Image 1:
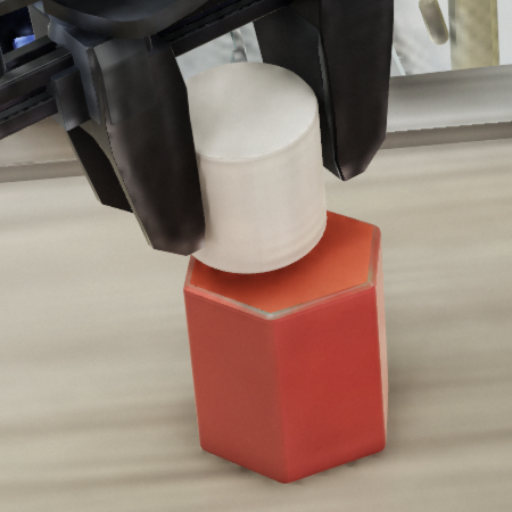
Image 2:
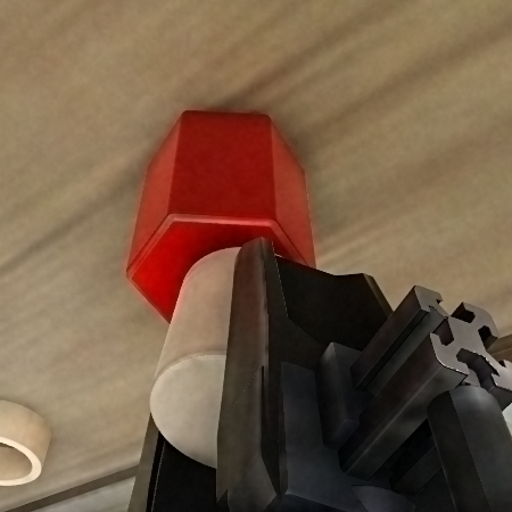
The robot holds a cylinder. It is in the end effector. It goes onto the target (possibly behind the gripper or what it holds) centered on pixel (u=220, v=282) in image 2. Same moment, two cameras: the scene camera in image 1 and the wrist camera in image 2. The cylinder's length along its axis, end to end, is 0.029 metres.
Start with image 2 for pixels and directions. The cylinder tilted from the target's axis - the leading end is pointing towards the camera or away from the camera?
Away

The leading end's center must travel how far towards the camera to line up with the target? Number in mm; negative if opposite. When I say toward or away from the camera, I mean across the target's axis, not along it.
-1

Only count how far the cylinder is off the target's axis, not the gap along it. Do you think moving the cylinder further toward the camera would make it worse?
Yes

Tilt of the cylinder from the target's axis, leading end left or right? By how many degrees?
6 deg right

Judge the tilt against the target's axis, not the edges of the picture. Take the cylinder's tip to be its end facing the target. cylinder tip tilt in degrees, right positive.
6

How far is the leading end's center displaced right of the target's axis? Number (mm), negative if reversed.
6

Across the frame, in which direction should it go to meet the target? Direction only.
left
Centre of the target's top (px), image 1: [282, 254]
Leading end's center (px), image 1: [252, 224]
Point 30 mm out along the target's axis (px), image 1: [271, 119]
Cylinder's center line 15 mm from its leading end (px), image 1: [246, 166]
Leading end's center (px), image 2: [248, 301]
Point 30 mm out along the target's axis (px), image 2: [214, 411]
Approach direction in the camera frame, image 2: [0.08, -0.58, 0.81]
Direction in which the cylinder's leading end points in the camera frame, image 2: [0.19, -0.45, 0.87]
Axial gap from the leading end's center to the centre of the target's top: 5 mm
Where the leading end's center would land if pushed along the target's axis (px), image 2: [248, 281]
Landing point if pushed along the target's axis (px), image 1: [255, 248]

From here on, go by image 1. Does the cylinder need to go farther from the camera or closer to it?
Closer to the camera, by 3 mm.

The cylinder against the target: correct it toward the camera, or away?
toward the camera
